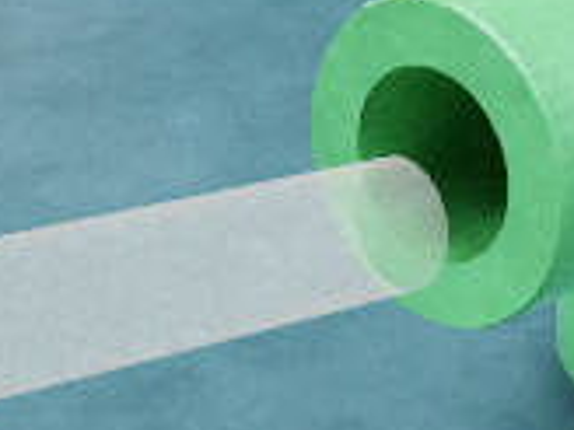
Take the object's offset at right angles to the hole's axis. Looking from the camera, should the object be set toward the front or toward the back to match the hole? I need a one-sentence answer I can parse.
It should be set toward the front.
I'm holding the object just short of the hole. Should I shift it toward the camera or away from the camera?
I should shift it toward the camera.
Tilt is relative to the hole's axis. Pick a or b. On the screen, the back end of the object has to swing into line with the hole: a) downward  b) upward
a
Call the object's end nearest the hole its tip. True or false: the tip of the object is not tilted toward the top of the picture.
True
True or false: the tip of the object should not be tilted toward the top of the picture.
False
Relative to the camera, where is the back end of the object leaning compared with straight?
Away from the camera
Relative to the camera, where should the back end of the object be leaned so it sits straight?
Toward the camera
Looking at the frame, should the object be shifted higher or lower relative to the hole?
Higher
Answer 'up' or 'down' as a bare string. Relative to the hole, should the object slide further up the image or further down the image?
up
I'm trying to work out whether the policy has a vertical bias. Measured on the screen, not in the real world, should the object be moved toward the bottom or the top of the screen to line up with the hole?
Top
